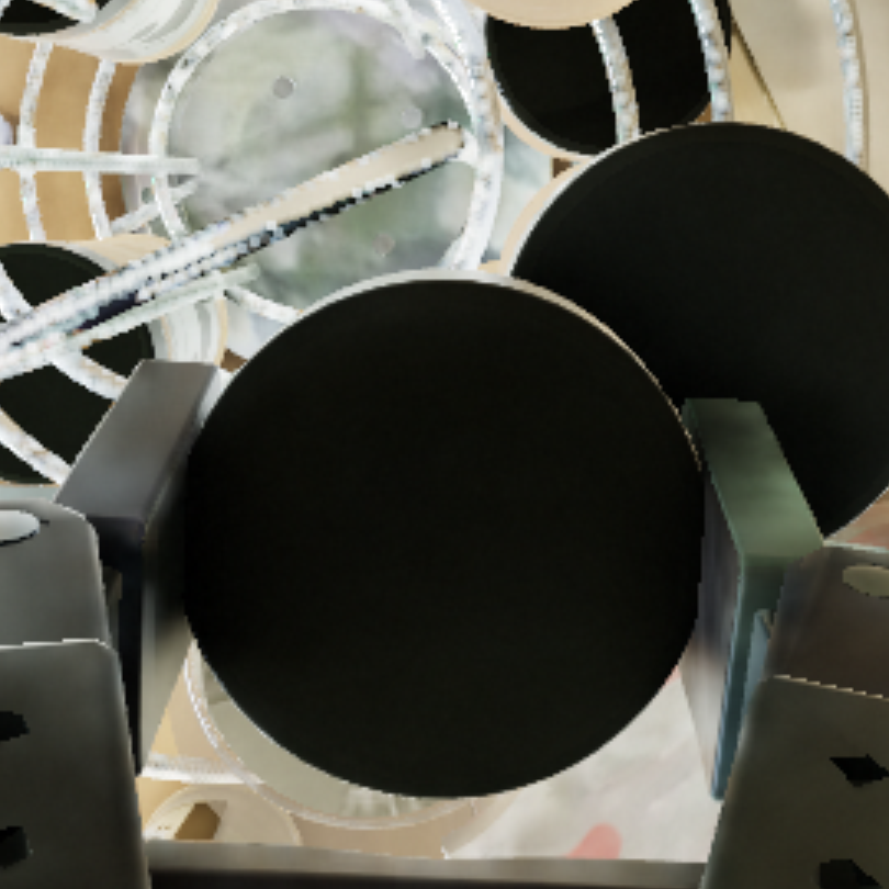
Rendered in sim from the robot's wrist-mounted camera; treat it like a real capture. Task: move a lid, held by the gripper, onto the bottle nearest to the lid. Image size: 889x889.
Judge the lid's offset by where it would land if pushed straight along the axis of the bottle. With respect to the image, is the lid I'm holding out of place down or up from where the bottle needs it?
up

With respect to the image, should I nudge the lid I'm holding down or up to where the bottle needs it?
down

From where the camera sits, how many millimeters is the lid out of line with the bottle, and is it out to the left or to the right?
9.4 mm, to the right

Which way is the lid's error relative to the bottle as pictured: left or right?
Right
